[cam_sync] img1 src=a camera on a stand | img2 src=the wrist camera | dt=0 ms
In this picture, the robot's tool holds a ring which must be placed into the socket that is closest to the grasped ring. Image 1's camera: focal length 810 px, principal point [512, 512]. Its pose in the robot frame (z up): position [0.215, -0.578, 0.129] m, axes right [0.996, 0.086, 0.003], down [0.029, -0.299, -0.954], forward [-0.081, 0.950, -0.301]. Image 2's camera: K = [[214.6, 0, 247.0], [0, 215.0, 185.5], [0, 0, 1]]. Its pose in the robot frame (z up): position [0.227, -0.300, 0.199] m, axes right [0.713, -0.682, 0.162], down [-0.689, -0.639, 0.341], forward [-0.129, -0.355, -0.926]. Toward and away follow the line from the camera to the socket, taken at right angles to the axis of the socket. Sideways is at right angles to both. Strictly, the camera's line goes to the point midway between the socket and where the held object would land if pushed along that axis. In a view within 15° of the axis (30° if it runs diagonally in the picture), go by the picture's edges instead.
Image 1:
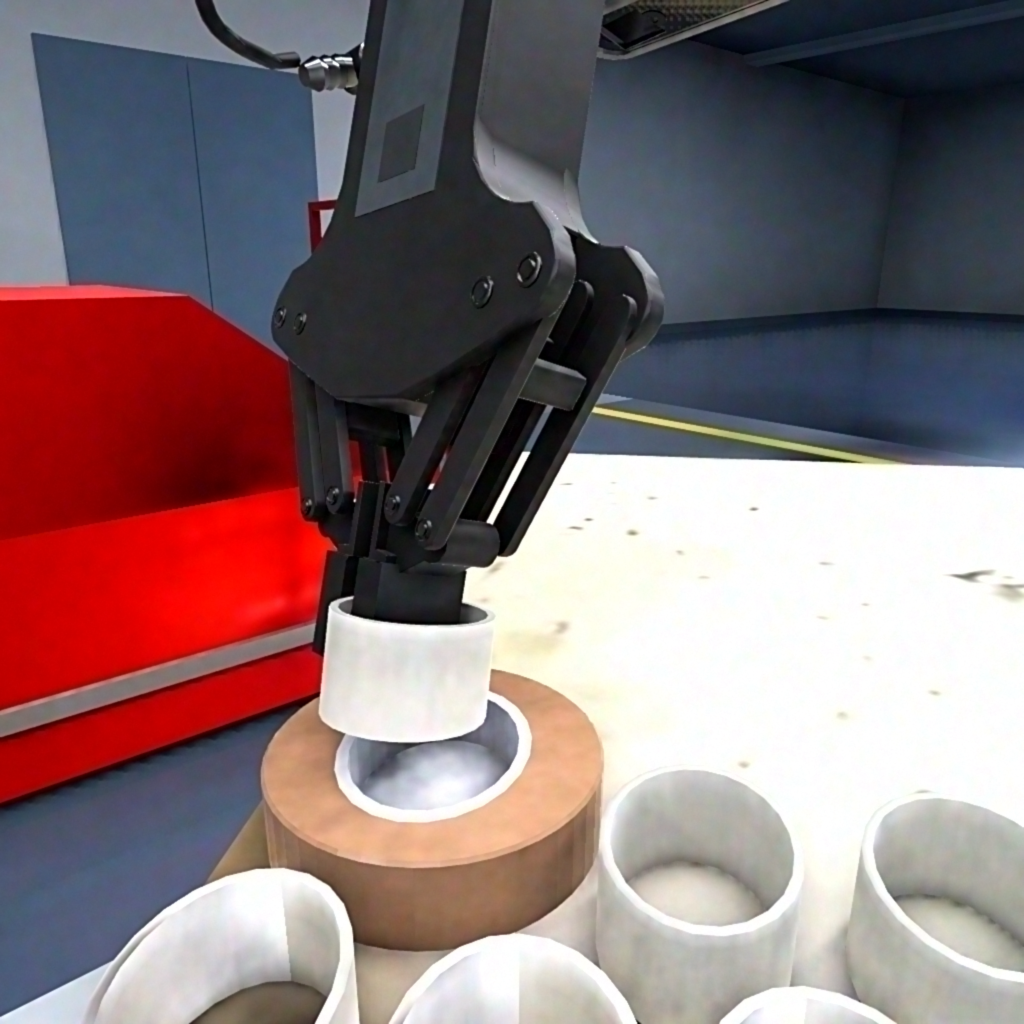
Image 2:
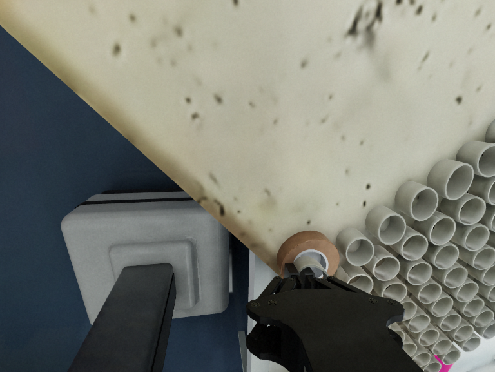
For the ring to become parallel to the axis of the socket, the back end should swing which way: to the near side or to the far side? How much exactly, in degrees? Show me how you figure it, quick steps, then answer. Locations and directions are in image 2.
If it were straight, the ring would be seen about 48° from end-on
It's seen about 31° from end-on
Its back end leans 48 - 31 = 17° to the near side, so its leading end points to the far side
So: far side, 17°
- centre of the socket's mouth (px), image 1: [435, 744]
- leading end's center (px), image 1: [404, 712]
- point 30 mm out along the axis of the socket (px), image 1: [430, 581]
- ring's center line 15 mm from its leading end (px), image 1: [413, 625]
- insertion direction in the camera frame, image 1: [0.00, 0.95, 0.30]
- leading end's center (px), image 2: [307, 273]
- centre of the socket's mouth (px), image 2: [310, 266]
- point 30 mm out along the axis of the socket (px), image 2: [327, 291]
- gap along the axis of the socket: 5.1 mm
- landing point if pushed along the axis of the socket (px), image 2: [305, 269]
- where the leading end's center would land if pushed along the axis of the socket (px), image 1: [405, 737]
